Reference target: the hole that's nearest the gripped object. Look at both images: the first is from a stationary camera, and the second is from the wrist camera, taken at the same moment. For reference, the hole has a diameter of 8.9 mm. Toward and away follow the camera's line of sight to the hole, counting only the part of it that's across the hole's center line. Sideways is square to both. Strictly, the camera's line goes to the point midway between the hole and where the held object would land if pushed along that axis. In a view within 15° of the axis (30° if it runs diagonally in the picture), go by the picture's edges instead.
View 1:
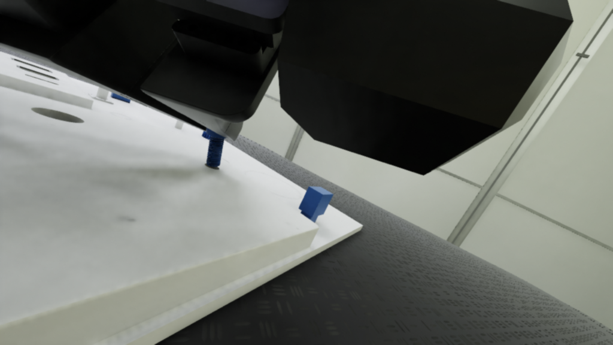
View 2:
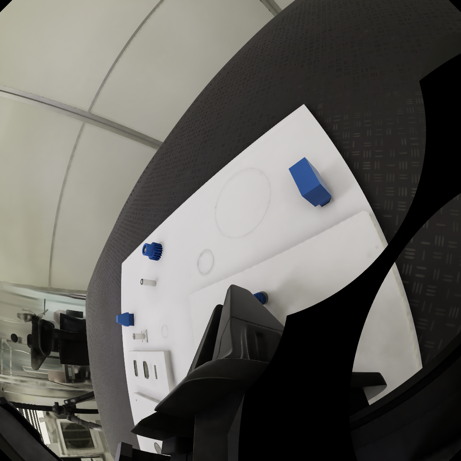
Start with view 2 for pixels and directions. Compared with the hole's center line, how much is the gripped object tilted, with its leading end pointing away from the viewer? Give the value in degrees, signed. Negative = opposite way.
+7
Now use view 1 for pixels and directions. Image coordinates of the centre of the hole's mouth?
[212, 166]
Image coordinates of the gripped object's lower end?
[213, 163]
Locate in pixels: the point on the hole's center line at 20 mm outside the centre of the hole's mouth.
[223, 137]
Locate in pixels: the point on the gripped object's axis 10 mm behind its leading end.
[215, 149]
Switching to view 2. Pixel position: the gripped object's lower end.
[260, 298]
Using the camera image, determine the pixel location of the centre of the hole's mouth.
[262, 298]
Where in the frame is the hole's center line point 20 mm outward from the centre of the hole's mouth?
[239, 298]
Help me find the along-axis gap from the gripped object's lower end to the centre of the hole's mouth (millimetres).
2
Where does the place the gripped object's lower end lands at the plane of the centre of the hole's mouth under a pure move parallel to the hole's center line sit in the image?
[261, 298]
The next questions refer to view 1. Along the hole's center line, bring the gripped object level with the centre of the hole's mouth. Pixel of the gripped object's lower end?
[212, 166]
